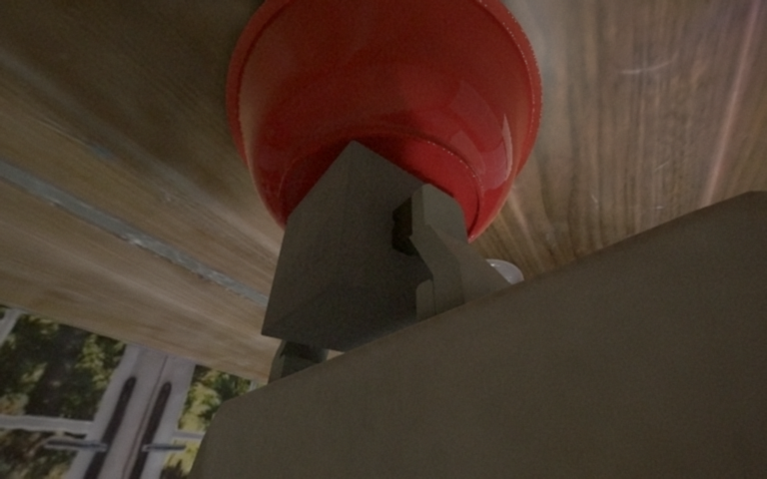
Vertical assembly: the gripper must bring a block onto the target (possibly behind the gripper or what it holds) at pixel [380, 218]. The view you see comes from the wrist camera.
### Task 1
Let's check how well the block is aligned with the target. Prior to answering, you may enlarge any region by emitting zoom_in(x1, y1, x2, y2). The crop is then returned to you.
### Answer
zoom_in(200, 60, 540, 400)
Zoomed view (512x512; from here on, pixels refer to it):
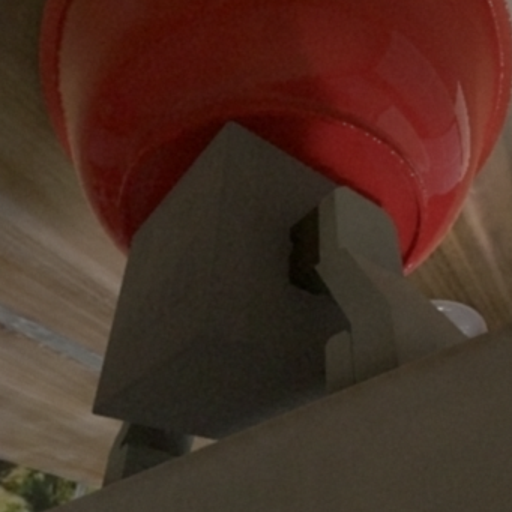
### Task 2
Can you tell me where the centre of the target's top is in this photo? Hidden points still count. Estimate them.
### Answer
(272, 238)
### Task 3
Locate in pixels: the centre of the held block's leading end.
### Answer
(257, 226)
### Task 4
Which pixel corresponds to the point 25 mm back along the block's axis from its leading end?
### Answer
(254, 300)
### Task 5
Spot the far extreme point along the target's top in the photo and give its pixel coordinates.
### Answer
(268, 302)
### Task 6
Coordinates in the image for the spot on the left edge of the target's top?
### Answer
(156, 232)
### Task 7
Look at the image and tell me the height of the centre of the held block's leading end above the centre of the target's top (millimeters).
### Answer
2.5
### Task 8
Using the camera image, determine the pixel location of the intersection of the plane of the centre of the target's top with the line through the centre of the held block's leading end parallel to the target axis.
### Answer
(258, 219)
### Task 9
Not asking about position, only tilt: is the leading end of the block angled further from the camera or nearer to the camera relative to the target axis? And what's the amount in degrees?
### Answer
3° nearer
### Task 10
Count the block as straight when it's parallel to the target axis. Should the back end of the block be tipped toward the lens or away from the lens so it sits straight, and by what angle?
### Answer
Toward the lens, 3°
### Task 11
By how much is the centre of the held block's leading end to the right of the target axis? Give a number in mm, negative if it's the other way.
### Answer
-4.5
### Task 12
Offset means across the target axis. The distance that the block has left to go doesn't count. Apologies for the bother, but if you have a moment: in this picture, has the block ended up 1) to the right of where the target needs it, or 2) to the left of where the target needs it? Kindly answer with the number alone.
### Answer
2
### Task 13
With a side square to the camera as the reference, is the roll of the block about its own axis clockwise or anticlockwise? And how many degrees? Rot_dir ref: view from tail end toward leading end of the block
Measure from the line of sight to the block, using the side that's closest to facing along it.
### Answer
34° clockwise
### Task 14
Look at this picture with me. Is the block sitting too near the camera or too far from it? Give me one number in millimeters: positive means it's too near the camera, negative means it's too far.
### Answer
+7.7 mm
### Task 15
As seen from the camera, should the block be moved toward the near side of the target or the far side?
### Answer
far
